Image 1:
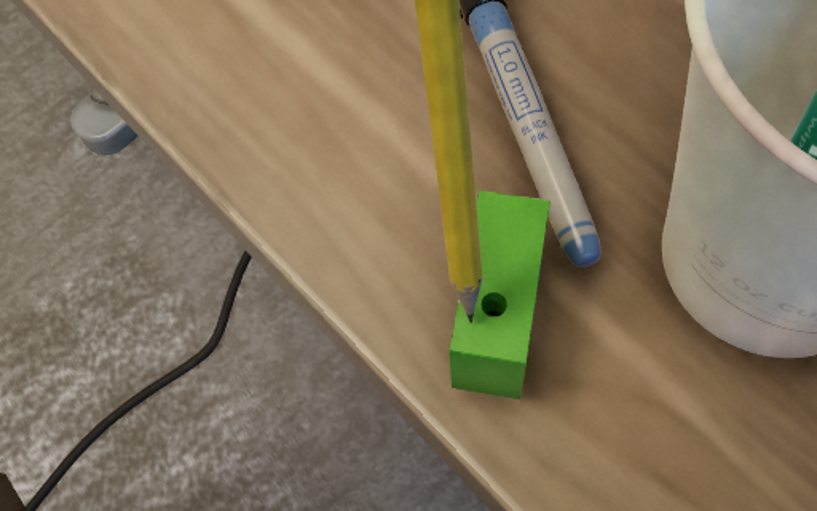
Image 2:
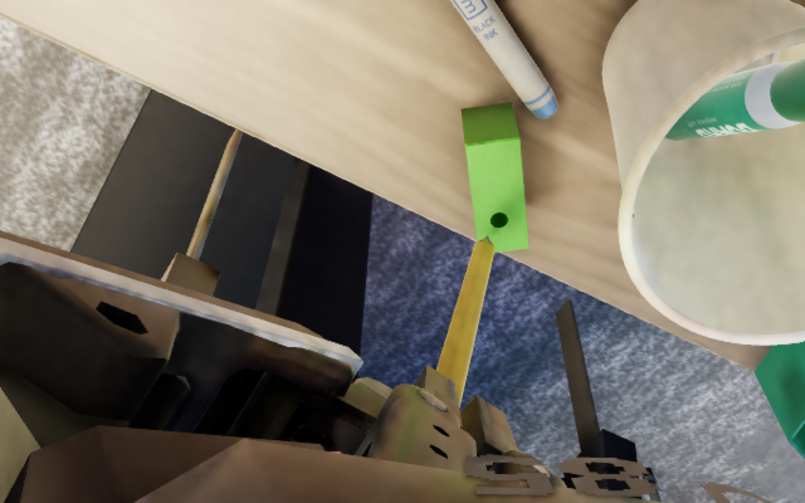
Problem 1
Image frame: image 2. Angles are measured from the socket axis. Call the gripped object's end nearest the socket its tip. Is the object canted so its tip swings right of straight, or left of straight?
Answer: Right
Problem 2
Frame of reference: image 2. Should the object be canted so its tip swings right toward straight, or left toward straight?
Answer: Left
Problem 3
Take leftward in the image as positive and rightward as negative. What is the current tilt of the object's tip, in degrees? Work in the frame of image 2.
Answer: -6°
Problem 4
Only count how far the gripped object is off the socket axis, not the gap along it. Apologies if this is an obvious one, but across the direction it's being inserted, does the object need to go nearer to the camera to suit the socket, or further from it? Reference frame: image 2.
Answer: nearer
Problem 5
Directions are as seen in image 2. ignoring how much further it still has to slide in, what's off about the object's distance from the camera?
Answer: it's too far
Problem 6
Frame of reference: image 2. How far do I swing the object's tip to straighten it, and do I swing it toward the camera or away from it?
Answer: 17°, toward the camera
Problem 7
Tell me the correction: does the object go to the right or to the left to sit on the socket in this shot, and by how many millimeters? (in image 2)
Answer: To the right, 4.9 millimeters
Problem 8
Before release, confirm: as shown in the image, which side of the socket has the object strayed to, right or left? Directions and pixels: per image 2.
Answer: Left
